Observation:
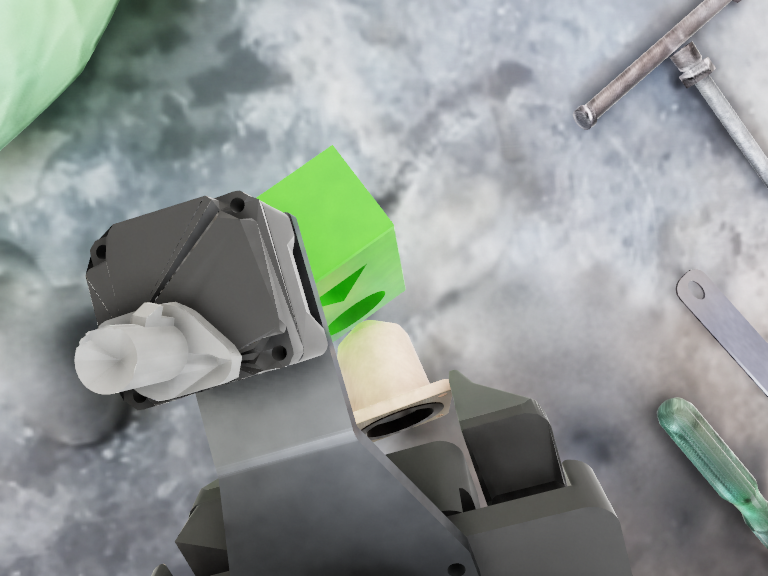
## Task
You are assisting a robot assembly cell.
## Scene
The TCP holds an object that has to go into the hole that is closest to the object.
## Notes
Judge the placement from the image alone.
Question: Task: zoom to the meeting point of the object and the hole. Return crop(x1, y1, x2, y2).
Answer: crop(300, 260, 530, 490)
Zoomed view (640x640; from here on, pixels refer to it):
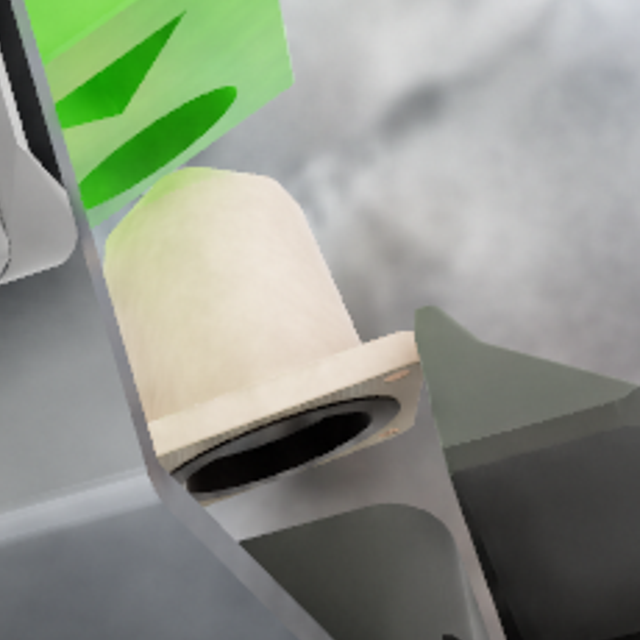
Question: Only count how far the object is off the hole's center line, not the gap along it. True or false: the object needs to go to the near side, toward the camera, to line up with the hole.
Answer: False
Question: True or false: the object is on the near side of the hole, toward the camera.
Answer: True
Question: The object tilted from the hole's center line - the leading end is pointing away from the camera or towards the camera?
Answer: Away
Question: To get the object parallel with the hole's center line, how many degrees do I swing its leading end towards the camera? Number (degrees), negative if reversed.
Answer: 12.9
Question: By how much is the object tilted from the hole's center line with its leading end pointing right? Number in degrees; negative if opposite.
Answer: 14.5
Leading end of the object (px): (180, 182)
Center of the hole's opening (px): (152, 150)
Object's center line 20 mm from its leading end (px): (224, 304)
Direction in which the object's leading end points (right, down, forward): [-0.33, -0.84, 0.42]
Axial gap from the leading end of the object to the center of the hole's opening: 8.2 mm
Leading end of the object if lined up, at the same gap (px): (182, 192)
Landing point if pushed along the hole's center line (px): (148, 138)
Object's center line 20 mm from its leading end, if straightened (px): (258, 292)
